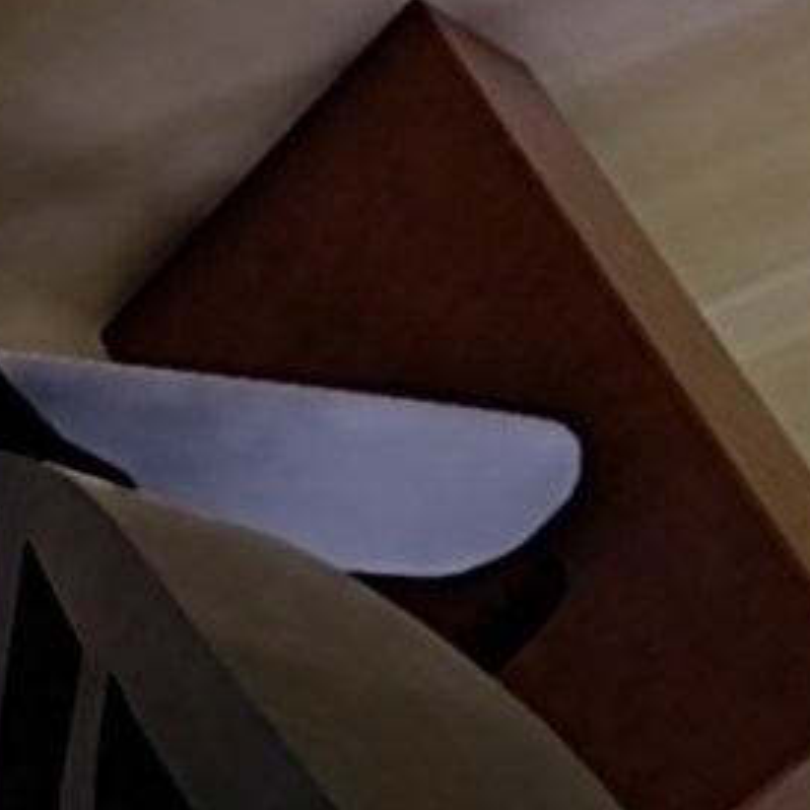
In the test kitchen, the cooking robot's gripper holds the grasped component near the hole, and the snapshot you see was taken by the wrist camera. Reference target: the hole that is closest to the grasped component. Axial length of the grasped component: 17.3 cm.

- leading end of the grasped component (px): (541, 514)
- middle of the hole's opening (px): (477, 647)
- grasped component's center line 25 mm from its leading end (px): (380, 488)
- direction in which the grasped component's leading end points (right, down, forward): [0.48, 0.08, 0.87]
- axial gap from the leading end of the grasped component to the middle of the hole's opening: 2.3 mm
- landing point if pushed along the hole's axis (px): (555, 518)
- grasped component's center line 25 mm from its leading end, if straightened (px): (368, 459)
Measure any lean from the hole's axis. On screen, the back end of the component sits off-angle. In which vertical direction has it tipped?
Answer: Down
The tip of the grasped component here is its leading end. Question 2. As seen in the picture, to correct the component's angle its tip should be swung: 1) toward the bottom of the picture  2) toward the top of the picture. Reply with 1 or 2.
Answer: 1
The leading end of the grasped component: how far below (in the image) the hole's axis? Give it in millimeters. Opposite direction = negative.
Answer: -13.5
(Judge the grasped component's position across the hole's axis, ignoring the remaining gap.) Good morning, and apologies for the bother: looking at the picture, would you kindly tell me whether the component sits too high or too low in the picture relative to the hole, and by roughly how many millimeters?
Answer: Too high, by 13.5 mm
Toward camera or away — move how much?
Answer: 4.9 mm away from the camera.
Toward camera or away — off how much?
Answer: 4.9 mm toward the camera.
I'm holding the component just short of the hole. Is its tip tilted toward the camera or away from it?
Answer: Away from the camera.
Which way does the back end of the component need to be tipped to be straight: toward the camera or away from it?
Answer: The back end needs to be tipped away from the camera.
